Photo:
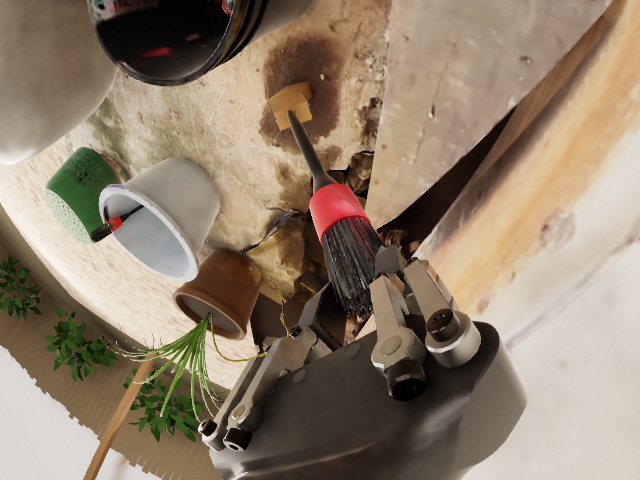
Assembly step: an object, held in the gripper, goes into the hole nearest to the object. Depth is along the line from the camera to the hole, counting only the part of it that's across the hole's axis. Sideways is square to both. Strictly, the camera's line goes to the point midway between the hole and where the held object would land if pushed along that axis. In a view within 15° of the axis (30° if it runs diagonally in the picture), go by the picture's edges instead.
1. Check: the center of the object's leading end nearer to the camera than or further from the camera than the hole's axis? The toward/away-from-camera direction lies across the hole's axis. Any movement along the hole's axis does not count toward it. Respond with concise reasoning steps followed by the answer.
Leading end at (289, 111), hole at (291, 115)
Gap along the axis ≈ 3.5 mm
Pushed straight in, it lands at (288, 109)
Its miss has a component of 6.2 px nearer to the camera
Scale that way ≈ 0.86 px/mm
Offset = 6.2 / 0.86 = 7.2 mm
Final answer: nearer
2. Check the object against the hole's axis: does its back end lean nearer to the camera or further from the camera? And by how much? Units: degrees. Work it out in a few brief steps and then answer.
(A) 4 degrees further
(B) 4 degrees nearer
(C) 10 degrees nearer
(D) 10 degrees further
If it were straight, the object would be seen about 23° from end-on
It's seen about 27° from end-on
Its back end leans 27 - 23 = 4° further from the camera, so its leading end points nearer to the camera
Final answer: A
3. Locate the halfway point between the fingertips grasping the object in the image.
(362, 261)
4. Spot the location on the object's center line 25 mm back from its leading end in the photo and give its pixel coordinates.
(294, 121)
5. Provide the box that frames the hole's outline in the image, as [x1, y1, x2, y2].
[286, 110, 297, 120]
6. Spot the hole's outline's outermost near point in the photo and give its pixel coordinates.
(289, 111)
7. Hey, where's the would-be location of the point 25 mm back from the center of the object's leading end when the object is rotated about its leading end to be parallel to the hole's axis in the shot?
(293, 120)
